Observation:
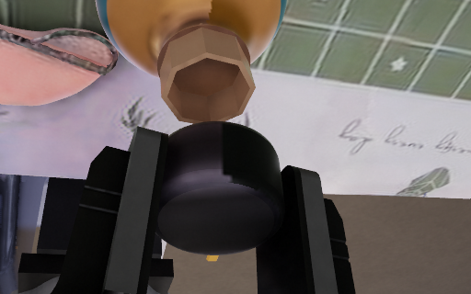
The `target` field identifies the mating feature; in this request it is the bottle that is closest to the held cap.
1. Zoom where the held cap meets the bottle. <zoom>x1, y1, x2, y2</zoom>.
<zoom>120, 10, 390, 280</zoom>
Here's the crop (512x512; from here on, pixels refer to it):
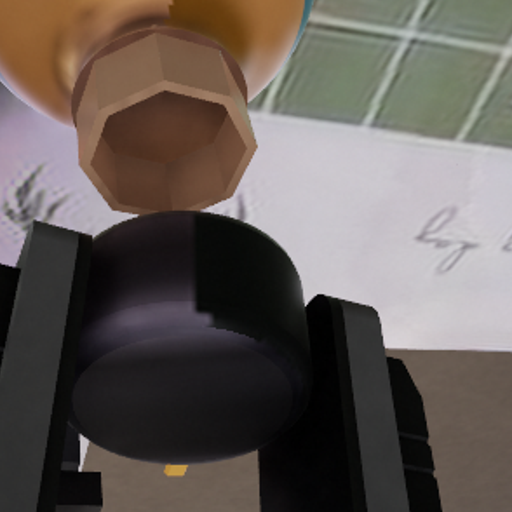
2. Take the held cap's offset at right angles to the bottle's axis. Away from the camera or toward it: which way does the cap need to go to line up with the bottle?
toward
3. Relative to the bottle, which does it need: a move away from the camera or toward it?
toward
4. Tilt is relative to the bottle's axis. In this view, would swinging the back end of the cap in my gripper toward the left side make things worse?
Yes
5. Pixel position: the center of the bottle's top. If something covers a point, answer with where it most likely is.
[168, 156]
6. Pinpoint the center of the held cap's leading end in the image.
[182, 288]
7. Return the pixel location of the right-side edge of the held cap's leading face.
[299, 279]
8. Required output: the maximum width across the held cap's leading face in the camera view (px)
234
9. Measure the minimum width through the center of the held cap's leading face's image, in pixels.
156
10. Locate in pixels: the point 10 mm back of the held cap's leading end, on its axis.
[183, 350]
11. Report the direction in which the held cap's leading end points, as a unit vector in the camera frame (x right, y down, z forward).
[-0.03, -0.72, 0.69]
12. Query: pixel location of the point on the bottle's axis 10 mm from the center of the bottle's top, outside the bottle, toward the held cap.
[176, 204]
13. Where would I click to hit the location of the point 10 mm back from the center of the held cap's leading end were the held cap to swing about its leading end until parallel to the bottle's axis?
[192, 349]
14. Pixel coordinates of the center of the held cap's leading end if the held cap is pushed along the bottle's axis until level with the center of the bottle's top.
[166, 184]
